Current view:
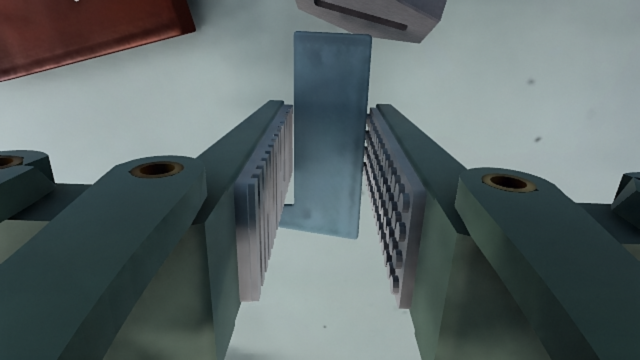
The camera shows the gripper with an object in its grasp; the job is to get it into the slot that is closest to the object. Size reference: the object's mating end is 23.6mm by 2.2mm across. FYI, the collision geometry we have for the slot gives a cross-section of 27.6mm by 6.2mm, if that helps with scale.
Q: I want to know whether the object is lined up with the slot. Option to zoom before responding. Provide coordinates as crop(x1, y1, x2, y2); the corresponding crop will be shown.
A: crop(150, 0, 500, 350)
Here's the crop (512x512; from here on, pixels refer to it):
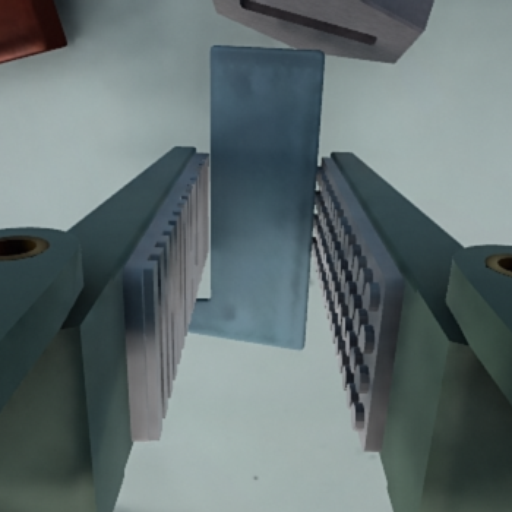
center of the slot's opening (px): (308, 22)
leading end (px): (267, 46)
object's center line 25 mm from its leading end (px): (257, 173)
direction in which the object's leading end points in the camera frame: [0.07, -0.93, -0.36]
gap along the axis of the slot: 6.6 mm
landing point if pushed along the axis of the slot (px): (276, 12)

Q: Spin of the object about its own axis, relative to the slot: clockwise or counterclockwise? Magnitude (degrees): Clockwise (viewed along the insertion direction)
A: 8 deg counterclockwise

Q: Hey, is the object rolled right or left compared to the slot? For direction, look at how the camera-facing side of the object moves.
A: left

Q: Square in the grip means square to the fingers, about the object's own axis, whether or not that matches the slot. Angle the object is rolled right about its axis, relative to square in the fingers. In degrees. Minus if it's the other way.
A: -12

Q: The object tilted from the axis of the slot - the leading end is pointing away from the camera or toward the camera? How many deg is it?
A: 13 deg toward

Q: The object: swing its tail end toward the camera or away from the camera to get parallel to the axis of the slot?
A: toward

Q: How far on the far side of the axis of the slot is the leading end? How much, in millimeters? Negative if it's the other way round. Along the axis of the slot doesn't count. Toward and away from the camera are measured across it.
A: -0.5
